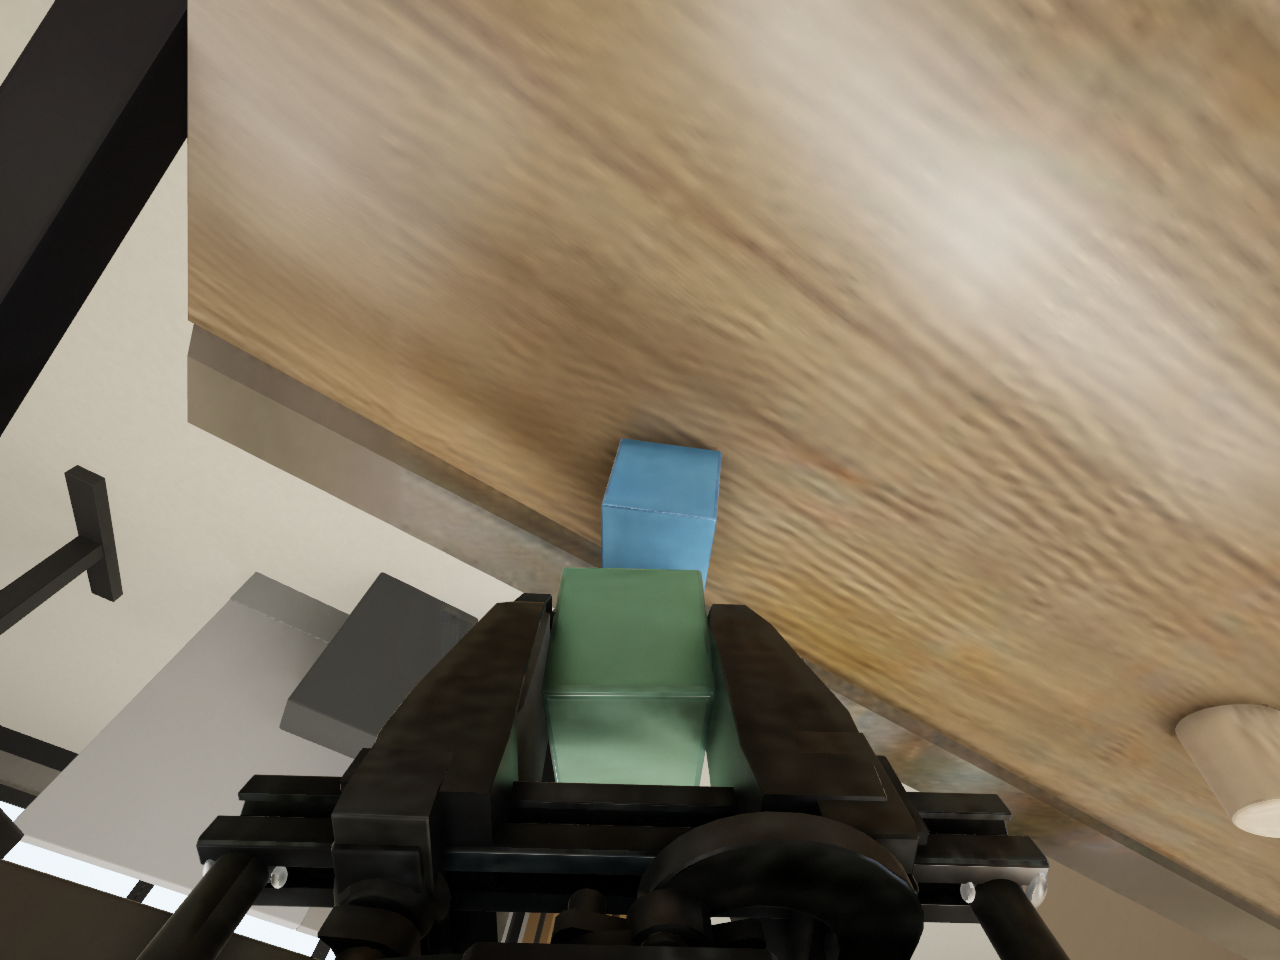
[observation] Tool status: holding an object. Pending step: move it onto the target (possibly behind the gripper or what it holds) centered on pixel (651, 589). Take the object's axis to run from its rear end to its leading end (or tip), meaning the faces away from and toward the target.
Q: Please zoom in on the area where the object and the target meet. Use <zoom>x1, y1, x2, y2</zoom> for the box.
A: <zoom>430, 380, 860, 810</zoom>
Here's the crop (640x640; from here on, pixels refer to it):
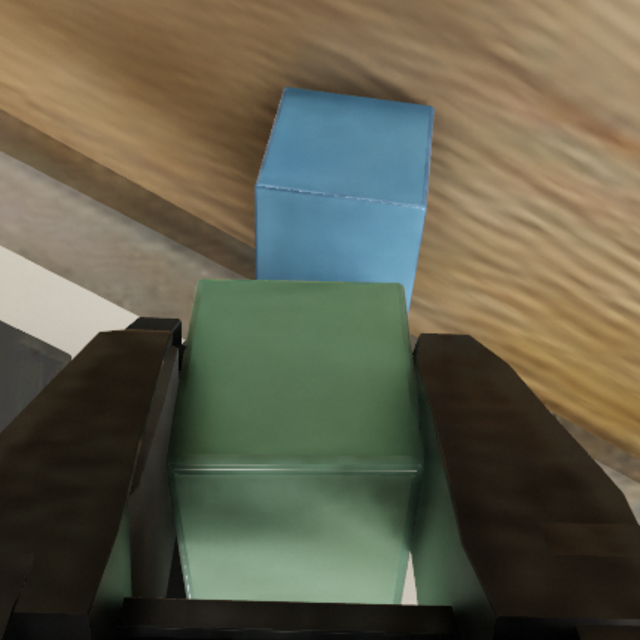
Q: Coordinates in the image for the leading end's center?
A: (299, 408)
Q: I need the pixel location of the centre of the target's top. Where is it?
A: (330, 311)
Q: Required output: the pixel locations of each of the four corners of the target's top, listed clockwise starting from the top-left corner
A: (252, 181), (430, 208), (392, 414), (254, 390)
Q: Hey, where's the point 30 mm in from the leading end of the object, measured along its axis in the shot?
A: (294, 597)
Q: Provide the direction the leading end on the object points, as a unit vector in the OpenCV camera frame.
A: [0.01, -0.58, 0.81]
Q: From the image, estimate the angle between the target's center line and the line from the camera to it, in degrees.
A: 51°
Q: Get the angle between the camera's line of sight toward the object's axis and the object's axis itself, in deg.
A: 54°
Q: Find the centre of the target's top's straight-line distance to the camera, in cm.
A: 15.3 cm
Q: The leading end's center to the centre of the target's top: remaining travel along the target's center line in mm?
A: 23 mm
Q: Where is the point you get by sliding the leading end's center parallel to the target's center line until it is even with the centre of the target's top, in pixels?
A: (321, 302)
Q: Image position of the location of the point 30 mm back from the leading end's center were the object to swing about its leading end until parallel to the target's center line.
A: (259, 599)
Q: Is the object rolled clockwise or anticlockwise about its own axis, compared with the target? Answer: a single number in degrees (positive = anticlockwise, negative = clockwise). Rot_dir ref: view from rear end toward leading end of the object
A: 2
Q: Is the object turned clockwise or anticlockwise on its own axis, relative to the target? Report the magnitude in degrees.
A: Anticlockwise, 2°
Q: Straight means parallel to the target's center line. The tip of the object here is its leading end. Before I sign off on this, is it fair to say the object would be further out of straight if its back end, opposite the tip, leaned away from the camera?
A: No
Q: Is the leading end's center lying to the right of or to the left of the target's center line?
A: Left
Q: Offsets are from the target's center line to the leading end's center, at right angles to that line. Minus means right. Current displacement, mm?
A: 2 mm
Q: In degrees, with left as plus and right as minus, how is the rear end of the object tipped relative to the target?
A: -9°
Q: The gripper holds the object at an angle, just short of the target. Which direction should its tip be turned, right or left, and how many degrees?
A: Right, 9 degrees
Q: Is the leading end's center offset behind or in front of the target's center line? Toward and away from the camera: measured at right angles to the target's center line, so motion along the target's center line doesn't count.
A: In front
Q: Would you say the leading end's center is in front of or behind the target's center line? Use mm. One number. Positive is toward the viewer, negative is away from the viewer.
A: 2
